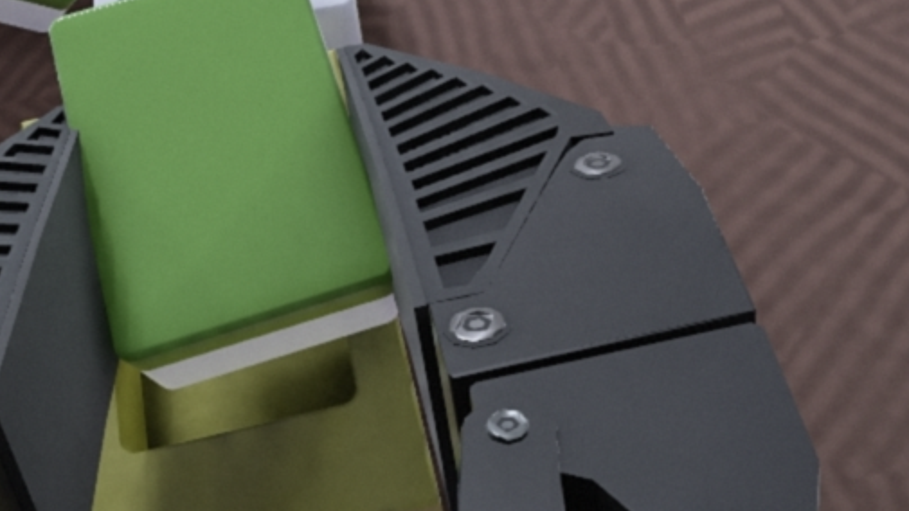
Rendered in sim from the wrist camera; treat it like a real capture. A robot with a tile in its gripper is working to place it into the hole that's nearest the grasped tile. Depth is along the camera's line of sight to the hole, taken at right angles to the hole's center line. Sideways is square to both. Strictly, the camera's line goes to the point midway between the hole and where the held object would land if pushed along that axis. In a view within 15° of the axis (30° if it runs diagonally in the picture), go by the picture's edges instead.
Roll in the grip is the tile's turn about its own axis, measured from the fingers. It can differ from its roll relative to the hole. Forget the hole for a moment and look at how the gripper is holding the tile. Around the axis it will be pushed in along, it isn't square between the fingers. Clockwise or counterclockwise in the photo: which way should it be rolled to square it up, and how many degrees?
clockwise, 5 degrees
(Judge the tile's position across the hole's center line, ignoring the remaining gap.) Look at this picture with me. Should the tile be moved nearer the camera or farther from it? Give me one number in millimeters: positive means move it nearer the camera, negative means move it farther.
+2.3 mm
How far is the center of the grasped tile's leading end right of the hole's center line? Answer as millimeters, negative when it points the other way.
8.9
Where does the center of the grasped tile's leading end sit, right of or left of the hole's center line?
Right
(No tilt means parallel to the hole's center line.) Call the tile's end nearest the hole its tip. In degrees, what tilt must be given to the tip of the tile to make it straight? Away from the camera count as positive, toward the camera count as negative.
-6°
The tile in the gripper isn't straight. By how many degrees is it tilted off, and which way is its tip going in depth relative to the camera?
6°, tip away from the camera
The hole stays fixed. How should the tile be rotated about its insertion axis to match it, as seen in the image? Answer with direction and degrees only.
clockwise 5 degrees
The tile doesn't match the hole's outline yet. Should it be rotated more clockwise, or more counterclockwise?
It should be rotated more clockwise.
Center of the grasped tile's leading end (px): [241, 201]
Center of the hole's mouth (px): [217, 272]
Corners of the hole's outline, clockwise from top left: [94, 162], [300, 114], [359, 400], [121, 456]
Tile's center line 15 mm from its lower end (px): [224, 166]
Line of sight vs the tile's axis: 21°
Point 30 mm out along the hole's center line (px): [165, 197]
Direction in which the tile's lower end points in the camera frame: [0.04, 0.39, 0.92]
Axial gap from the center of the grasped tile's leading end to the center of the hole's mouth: 12.9 mm
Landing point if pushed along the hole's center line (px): [258, 233]
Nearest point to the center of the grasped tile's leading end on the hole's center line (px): [197, 243]
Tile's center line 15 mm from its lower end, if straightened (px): [219, 158]
